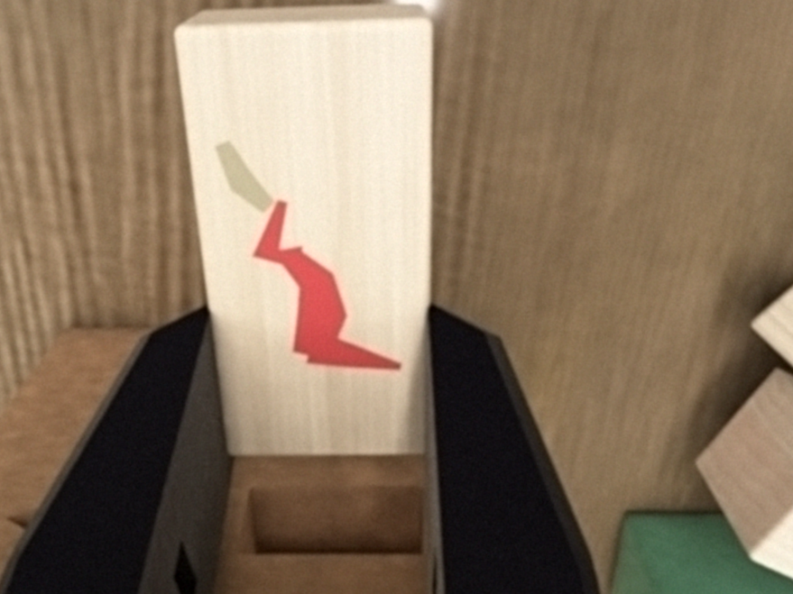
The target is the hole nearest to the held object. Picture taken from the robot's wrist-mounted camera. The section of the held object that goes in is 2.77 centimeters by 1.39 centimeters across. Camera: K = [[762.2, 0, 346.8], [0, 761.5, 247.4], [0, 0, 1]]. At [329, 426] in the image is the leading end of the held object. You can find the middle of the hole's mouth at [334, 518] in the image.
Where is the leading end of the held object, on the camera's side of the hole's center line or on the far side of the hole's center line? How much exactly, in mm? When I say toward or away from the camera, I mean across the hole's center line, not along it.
Camera's side, 1.9 mm
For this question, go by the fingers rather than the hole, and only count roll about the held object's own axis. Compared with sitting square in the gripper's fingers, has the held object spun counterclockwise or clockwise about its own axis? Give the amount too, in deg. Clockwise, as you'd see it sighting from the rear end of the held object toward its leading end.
Counterclockwise, 1°
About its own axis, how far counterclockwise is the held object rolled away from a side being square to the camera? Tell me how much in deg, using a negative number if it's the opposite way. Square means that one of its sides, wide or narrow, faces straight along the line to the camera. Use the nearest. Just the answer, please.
-5
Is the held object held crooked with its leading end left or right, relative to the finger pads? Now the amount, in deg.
0°
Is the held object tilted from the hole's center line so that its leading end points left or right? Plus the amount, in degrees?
Right, 1°
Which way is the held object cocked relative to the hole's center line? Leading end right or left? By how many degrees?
Right, 1°
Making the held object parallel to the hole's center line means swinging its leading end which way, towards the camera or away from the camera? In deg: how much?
Towards, 1°
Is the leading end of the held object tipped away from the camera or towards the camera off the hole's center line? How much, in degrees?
Away, 1°
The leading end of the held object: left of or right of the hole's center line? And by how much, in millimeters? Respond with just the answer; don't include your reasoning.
Left, 0.2 mm
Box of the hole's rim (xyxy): [236, 485, 429, 554]
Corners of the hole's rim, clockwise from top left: [250, 485], [423, 485], [429, 554], [236, 554]
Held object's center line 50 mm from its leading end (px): [310, 80]
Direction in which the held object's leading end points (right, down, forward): [0.04, 0.91, 0.41]
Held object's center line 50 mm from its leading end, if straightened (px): [315, 78]
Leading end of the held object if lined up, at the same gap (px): [330, 418]
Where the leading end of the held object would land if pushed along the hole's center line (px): [333, 527]
